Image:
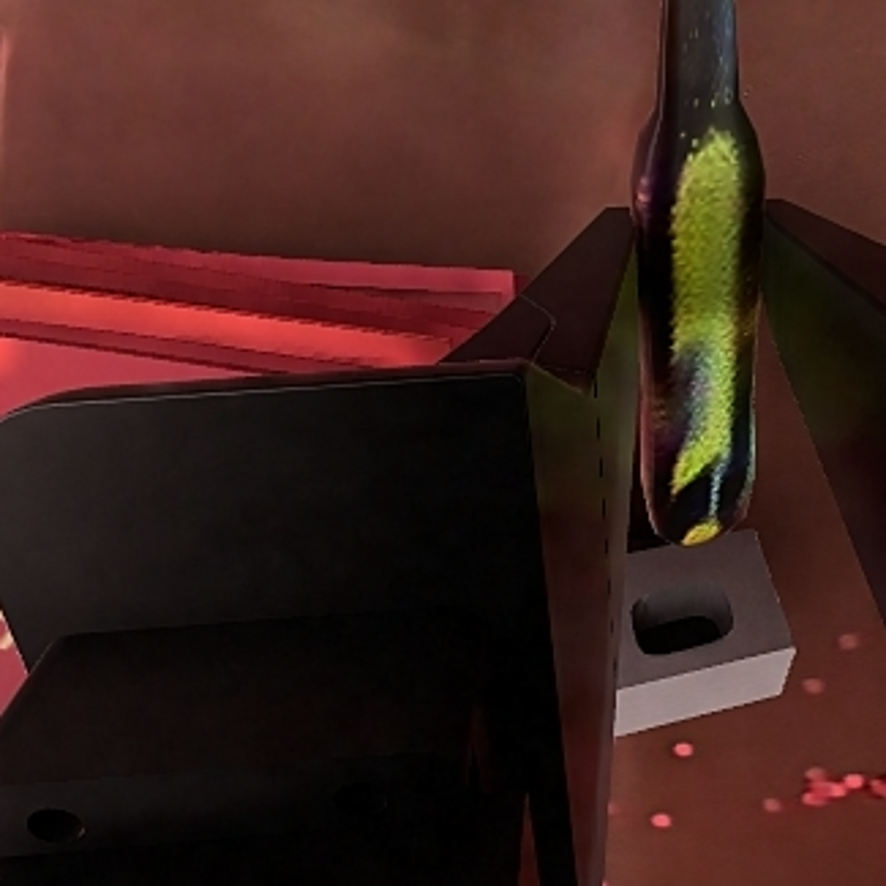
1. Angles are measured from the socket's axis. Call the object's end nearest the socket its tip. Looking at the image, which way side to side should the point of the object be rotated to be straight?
Left
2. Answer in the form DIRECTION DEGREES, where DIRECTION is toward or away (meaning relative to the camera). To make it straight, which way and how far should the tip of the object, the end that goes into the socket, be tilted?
away 5
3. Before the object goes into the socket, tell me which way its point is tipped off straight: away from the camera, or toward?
Toward
